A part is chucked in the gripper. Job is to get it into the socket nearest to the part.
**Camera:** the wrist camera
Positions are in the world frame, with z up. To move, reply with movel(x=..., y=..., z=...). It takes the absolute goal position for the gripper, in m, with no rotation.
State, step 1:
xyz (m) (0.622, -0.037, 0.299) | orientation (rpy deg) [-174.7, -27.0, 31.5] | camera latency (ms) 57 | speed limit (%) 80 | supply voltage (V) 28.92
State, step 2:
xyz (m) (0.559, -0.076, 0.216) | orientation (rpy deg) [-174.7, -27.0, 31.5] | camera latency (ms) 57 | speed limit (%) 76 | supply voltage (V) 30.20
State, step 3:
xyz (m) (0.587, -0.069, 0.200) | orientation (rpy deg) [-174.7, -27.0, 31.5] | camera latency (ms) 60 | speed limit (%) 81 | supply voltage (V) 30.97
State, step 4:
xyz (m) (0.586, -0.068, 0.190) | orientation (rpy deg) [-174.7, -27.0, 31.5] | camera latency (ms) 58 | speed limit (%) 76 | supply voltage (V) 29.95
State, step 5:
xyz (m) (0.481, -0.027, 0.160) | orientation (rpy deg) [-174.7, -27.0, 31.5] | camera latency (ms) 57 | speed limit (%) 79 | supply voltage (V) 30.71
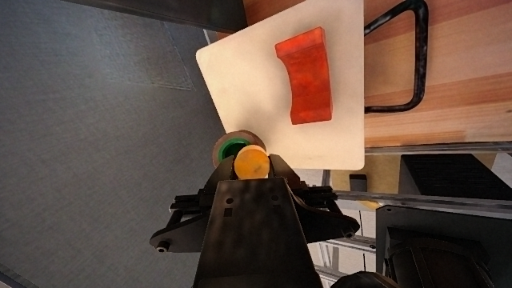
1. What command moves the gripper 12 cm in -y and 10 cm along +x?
movel(x=0.581, y=-0.147, z=0.160)
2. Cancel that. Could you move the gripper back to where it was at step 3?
movel(x=0.587, y=-0.069, z=0.200)
